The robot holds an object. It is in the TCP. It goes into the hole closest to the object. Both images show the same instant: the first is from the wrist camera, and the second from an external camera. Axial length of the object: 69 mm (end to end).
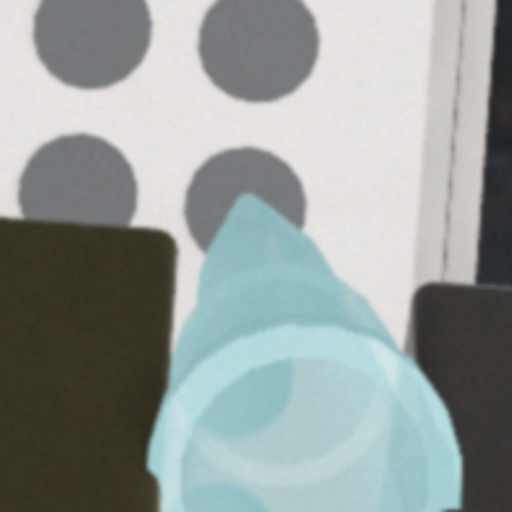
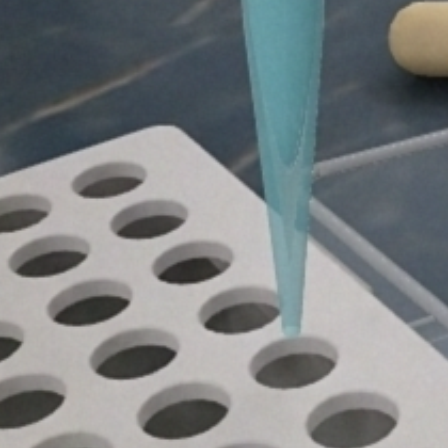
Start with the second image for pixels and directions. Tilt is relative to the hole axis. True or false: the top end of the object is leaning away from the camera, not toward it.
False
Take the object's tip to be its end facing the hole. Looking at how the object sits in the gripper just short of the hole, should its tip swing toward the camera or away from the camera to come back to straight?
Its tip should swing 4.3° toward the camera.
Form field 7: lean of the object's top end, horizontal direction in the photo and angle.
Right, 5.5°
